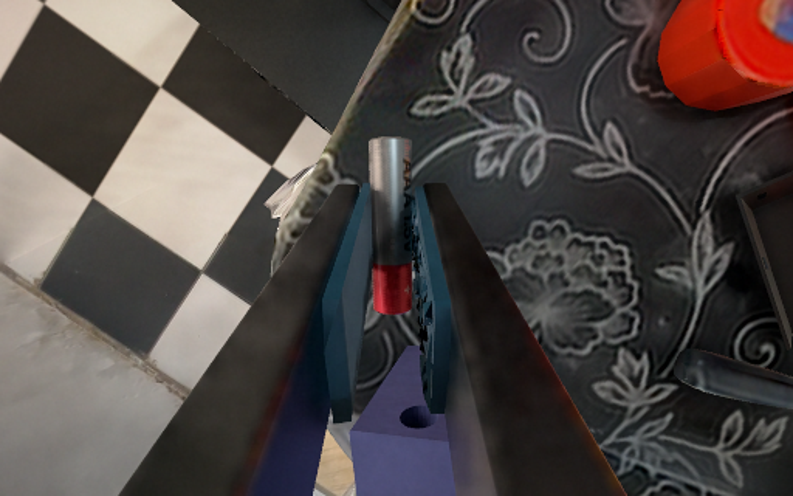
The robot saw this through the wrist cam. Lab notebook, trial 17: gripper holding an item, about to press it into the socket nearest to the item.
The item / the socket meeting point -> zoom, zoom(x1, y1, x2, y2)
zoom(270, 166, 600, 496)
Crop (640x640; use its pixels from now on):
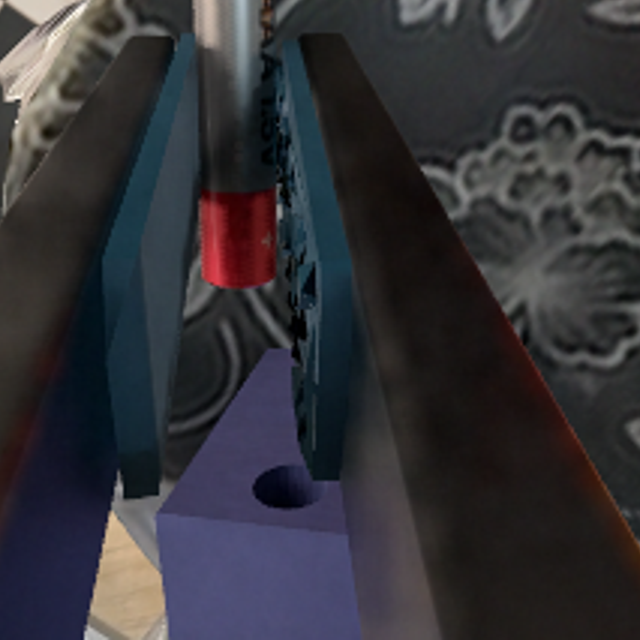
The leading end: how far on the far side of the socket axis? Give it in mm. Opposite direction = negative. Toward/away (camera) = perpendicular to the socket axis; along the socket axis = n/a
-1.9
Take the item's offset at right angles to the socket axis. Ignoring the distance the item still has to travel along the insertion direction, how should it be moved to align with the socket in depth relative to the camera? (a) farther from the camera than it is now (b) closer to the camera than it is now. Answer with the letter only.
a
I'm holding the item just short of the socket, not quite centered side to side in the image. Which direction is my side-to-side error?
Leftward.
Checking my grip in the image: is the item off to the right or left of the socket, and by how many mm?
Left, 4.4 mm
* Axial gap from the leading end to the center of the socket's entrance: 31.3 mm
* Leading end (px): [239, 283]
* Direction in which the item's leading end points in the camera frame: [0.01, 0.98, 0.19]
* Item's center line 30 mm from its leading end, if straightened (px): [217, 63]
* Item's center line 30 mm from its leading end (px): [235, 62]
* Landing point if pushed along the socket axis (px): [260, 496]
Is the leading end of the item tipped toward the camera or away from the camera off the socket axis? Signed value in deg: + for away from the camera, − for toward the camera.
4
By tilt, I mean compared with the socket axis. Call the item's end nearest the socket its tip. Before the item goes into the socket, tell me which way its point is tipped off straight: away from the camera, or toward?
Away
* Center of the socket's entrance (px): [290, 485]
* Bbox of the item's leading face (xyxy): [201, 270, 276, 298]
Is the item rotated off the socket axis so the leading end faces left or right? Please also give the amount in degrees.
Left, 5°
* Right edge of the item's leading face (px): [276, 282]
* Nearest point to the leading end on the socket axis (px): [270, 276]
